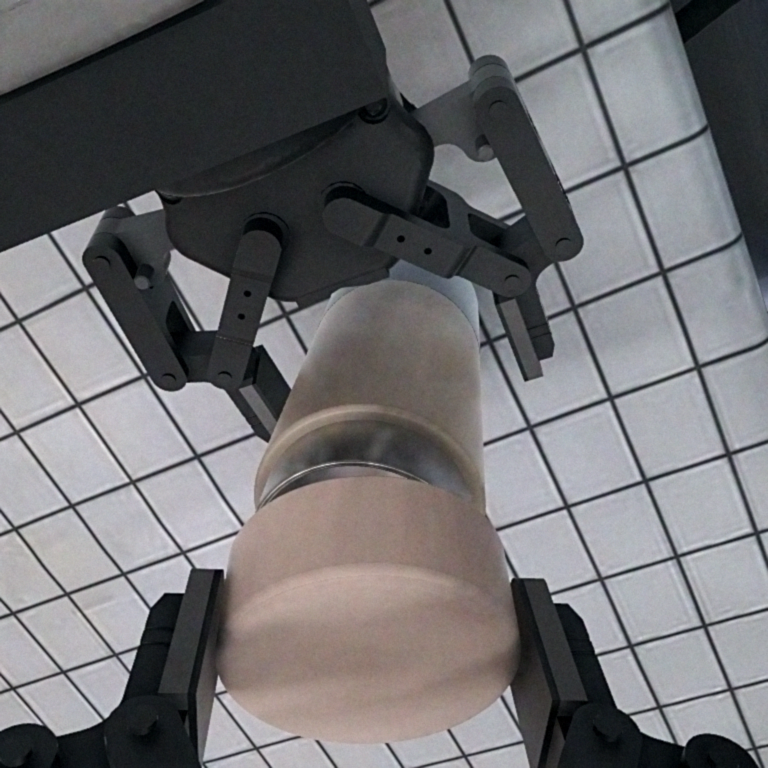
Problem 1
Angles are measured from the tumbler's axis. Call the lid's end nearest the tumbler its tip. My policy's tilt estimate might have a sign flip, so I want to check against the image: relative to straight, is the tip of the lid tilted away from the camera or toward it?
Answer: The tip is tilted toward the camera.

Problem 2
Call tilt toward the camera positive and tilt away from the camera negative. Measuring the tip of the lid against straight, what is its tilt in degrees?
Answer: +11°

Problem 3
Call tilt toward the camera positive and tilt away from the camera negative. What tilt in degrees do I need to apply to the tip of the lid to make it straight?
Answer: -11°

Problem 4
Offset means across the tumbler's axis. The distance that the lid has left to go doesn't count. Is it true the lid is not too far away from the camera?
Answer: Yes

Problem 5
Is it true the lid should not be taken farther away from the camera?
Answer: No

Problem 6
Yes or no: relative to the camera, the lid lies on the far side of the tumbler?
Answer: No

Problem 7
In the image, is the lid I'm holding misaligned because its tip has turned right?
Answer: No

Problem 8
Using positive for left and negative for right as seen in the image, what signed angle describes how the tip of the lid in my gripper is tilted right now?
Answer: 9°

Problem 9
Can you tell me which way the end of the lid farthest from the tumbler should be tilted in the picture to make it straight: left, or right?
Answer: Left

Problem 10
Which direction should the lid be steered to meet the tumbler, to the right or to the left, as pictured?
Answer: It should be steered to the left.

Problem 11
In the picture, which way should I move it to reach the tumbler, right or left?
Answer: left
